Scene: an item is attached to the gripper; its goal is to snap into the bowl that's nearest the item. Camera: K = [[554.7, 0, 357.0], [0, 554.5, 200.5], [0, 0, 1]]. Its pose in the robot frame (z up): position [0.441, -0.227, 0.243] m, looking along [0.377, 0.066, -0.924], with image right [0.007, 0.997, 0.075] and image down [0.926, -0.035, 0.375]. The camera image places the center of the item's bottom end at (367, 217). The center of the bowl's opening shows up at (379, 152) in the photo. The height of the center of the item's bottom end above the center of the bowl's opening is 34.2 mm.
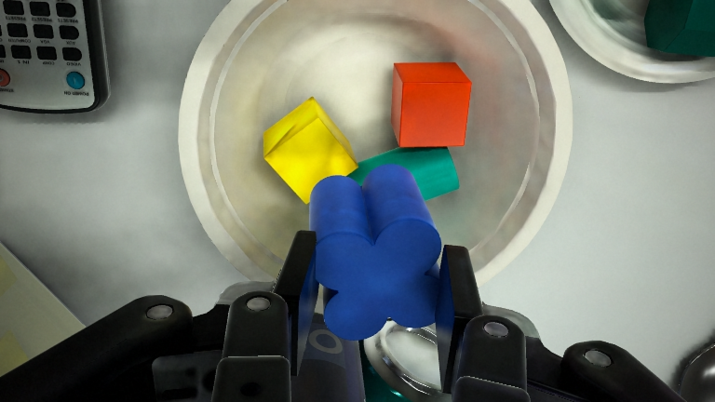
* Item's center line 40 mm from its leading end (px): (380, 281)
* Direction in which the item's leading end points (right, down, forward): [-0.07, -0.42, 0.91]
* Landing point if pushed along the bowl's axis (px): (360, 182)
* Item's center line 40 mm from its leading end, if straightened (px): (381, 276)

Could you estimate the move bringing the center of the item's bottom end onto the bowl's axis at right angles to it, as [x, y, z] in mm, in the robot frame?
[-12.5, 7.6, 0.0]

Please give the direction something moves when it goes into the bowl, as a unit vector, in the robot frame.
[0.00, 0.00, -1.00]

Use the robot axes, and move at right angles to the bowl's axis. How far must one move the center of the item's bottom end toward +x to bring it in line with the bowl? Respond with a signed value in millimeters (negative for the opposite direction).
-12.5

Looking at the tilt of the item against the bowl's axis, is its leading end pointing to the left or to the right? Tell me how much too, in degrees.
Right, 1.1°

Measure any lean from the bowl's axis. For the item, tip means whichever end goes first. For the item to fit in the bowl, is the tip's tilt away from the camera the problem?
No

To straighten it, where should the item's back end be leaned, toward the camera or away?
It should be leaned toward the camera.

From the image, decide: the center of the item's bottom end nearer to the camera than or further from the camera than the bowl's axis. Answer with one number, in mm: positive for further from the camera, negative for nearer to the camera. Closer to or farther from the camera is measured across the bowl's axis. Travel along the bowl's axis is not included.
10.0

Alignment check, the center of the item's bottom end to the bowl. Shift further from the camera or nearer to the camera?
Nearer

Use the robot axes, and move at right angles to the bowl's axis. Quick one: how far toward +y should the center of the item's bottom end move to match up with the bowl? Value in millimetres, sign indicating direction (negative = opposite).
7.6
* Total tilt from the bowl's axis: 2.7°
